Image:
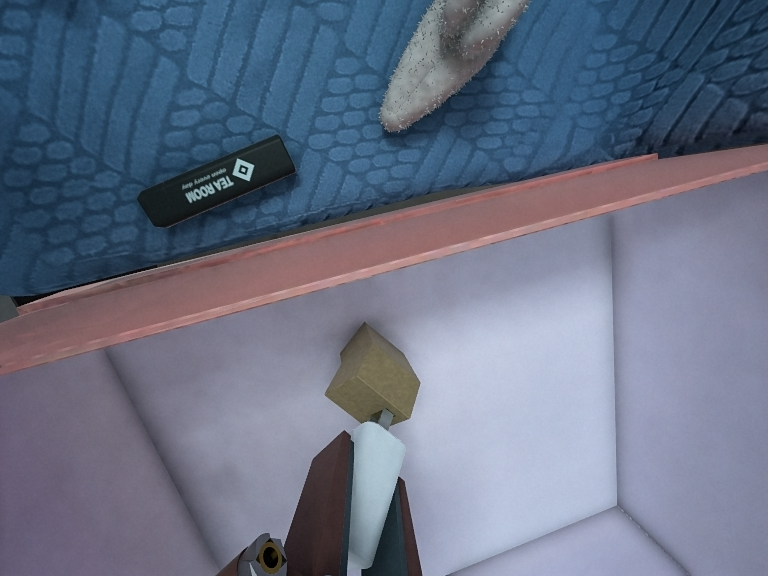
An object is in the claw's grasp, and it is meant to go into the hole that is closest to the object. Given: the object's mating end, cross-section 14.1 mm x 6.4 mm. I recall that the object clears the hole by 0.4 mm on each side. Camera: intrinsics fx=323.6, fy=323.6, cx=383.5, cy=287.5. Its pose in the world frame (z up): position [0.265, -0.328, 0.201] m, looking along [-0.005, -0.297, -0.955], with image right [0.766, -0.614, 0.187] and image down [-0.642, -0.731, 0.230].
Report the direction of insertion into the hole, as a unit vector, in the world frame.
[0.61, 0.00, -0.79]
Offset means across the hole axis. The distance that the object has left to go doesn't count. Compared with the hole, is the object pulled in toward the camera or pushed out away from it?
Pulled in
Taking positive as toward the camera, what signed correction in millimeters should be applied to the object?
-1.9 mm
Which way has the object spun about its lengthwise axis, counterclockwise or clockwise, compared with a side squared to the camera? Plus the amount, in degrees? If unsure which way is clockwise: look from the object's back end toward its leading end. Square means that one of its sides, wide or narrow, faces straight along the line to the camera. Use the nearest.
22° clockwise
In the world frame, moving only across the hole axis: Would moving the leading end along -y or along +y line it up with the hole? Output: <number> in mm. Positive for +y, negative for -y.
-1.5
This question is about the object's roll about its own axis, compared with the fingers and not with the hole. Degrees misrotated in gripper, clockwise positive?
-7°
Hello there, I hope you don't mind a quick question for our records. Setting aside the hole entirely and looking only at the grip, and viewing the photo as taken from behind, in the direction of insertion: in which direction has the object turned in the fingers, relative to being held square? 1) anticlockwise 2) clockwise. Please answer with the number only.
1
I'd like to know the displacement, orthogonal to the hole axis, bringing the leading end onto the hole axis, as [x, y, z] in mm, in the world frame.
[-1.0, -1.5, -0.8]
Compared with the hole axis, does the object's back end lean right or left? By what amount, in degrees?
1° left
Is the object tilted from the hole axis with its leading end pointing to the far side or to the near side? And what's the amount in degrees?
3° to the far side
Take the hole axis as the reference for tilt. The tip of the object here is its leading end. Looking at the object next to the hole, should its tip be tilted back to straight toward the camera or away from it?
Its tip should be tilted back toward the camera.
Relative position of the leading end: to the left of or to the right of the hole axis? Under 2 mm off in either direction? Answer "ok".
ok
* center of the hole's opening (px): (382, 415)
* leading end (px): (381, 415)
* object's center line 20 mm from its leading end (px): (368, 450)
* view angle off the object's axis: 58°
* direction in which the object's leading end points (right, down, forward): [0.33, -0.53, 0.78]
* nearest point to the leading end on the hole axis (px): (382, 417)
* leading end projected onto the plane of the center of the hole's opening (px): (382, 413)
